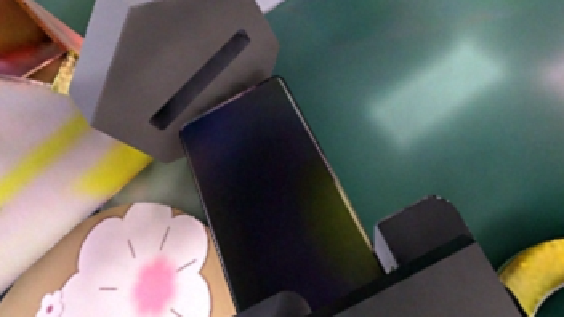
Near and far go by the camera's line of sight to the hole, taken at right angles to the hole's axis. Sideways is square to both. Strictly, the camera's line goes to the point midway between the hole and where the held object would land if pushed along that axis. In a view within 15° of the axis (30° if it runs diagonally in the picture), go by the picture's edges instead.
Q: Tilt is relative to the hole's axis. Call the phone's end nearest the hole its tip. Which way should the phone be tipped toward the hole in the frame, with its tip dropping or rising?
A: dropping

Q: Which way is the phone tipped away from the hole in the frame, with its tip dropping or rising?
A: rising

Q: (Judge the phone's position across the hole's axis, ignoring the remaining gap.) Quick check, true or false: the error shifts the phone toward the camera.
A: False
